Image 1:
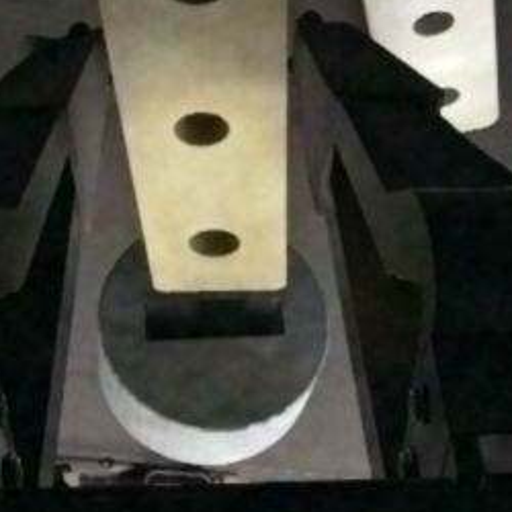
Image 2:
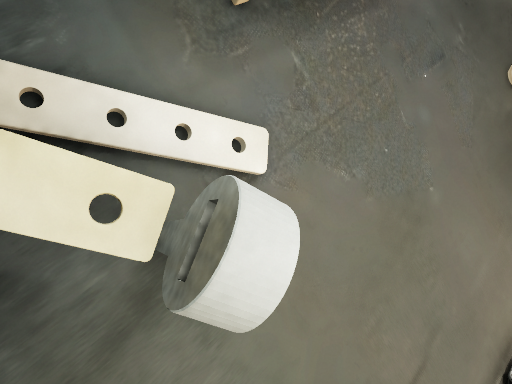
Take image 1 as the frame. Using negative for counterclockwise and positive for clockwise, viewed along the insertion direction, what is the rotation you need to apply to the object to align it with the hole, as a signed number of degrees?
-4°

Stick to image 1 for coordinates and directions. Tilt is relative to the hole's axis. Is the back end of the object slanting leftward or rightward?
It slants leftward.

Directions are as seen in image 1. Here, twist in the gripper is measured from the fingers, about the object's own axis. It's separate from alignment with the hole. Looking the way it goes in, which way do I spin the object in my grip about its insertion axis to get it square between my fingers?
Counterclockwise

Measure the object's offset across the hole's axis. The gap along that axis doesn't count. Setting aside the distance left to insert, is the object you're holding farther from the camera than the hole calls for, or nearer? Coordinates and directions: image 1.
Farther

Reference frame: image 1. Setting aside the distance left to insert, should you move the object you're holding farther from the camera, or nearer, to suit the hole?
Nearer

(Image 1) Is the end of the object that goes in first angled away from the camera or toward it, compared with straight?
toward
